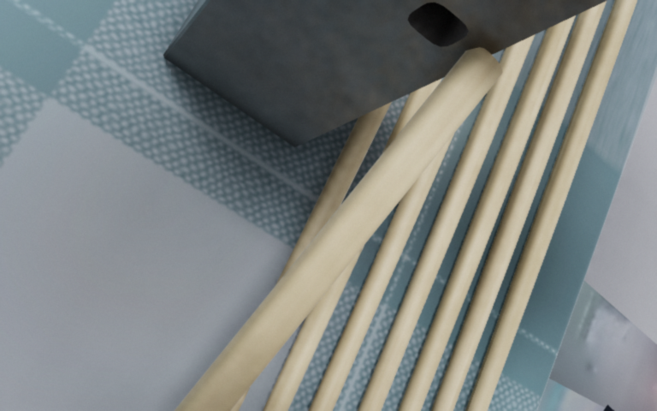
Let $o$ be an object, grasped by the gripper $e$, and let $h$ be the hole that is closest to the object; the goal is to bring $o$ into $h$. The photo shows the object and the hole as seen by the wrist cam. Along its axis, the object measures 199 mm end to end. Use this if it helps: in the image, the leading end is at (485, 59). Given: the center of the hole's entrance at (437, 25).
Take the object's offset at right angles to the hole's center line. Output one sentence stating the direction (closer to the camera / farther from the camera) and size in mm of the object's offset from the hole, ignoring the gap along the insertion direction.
The object is 1.7 mm farther from the camera.
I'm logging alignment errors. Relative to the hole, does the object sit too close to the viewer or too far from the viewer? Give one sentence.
It sits too far from the viewer.
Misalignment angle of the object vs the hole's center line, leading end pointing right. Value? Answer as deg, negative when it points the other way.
14
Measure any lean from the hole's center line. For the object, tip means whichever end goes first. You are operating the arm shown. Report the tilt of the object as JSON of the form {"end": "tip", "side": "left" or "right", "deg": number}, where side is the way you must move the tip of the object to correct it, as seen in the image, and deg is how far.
{"end": "tip", "side": "left", "deg": 14}
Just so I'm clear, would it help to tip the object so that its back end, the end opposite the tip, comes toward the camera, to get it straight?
Yes
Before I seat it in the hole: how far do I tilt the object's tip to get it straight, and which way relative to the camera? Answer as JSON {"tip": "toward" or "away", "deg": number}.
{"tip": "away", "deg": 12}
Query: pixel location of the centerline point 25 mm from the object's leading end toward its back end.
(381, 189)
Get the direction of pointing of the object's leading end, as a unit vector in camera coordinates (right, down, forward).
[0.63, -0.77, 0.12]
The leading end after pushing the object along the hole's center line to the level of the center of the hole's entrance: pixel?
(488, 54)
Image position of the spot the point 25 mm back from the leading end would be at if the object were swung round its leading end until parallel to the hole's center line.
(424, 202)
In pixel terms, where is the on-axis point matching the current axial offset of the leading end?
(435, 30)
